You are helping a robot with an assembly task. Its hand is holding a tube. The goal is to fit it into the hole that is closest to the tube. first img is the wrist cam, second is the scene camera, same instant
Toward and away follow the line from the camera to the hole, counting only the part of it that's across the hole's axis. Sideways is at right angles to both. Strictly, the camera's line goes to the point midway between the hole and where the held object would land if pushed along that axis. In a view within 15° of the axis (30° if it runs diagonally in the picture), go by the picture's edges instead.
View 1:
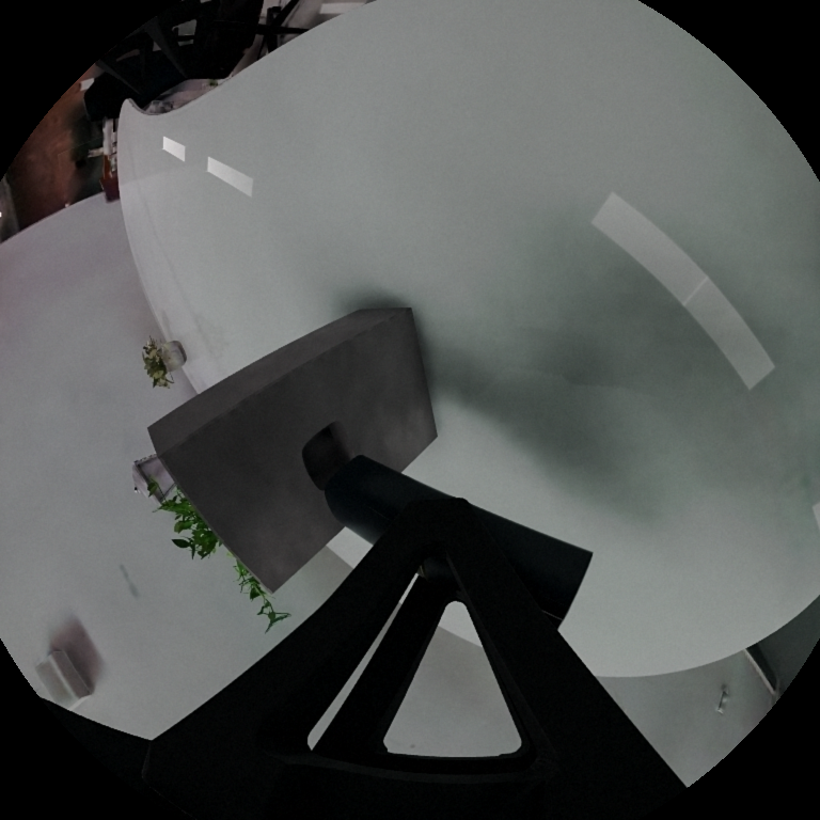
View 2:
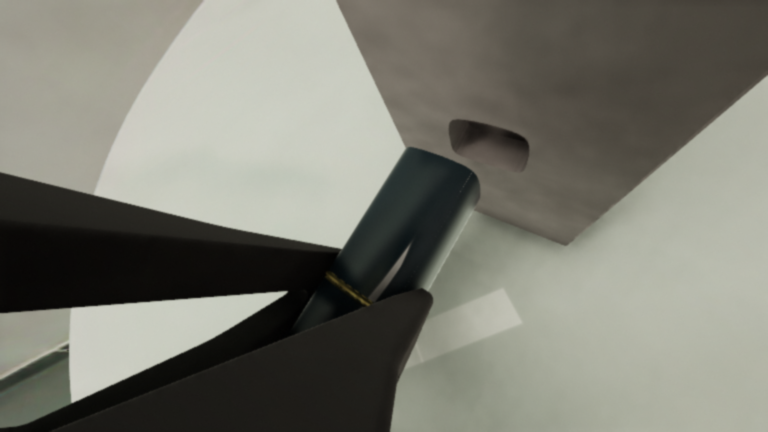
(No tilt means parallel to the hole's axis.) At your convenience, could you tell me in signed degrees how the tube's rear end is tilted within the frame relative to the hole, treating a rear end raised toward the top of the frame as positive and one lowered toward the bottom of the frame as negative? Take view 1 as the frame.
-2.3°
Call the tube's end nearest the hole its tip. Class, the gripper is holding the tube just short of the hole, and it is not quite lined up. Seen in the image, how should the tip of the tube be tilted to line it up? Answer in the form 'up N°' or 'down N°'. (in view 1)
down 2.3°
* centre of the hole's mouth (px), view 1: (330,457)
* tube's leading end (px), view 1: (351,491)
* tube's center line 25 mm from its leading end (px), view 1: (410,525)
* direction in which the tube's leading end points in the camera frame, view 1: [-0.76, -0.23, 0.61]
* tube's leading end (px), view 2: (442,172)
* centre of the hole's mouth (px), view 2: (486,146)
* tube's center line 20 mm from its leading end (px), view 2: (403,237)
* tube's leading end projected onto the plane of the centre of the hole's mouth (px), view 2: (464,131)
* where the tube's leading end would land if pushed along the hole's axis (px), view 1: (326,477)
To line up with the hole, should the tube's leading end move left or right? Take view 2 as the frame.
right
